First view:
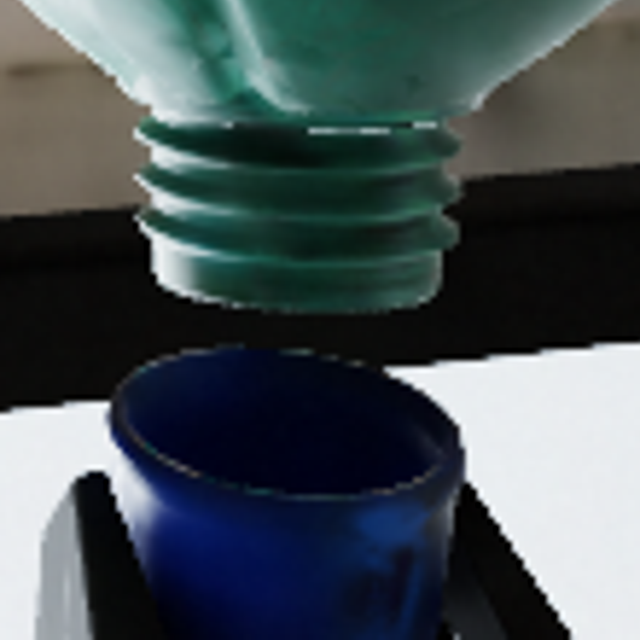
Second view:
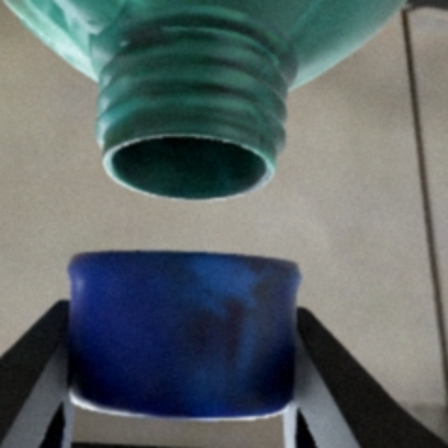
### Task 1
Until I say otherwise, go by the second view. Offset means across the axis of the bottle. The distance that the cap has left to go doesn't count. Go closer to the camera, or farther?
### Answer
Closer.
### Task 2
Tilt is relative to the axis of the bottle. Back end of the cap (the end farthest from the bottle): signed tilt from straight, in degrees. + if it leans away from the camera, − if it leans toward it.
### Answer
11°
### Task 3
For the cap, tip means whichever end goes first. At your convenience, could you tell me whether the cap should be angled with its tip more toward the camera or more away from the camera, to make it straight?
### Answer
Away
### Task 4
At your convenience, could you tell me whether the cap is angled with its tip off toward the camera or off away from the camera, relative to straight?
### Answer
Toward
